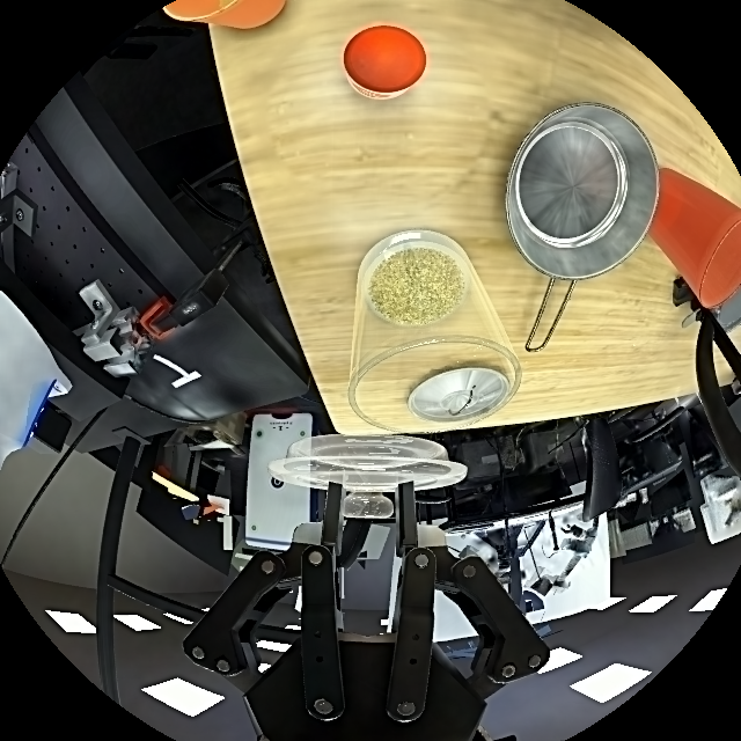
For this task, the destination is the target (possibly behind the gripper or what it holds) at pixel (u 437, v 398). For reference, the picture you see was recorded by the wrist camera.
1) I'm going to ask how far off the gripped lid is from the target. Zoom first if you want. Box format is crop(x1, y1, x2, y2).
crop(150, 160, 580, 590)
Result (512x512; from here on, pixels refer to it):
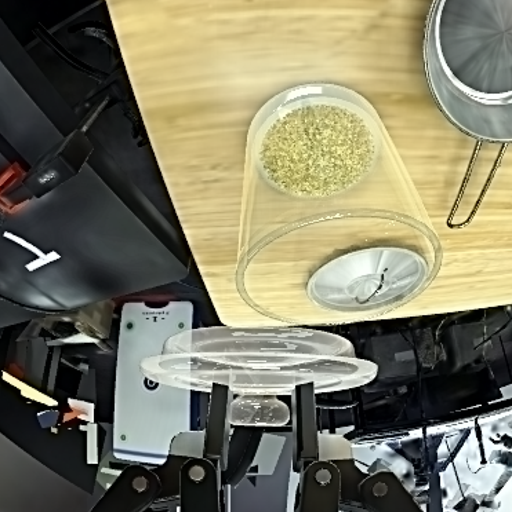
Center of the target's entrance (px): [341, 283]
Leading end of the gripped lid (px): [258, 349]
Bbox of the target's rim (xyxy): [243, 218, 436, 323]
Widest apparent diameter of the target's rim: 195 px
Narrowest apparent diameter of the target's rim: 102 px
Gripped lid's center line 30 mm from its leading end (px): [257, 423]
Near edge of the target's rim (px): [349, 218]
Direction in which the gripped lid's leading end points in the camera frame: [0.02, -0.88, 0.48]
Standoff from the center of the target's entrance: 23 mm
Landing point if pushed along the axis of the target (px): [258, 300]
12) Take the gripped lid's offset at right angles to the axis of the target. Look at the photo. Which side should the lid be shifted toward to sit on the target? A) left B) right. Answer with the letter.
B
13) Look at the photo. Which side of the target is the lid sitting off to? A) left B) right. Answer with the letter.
A
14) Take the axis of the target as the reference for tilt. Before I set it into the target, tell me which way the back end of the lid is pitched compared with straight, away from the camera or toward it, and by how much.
Away from the camera by 8°
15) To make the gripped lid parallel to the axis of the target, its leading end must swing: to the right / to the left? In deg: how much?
Left, 2°
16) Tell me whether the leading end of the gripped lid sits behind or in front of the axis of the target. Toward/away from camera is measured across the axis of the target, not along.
Behind
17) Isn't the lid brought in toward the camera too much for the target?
No
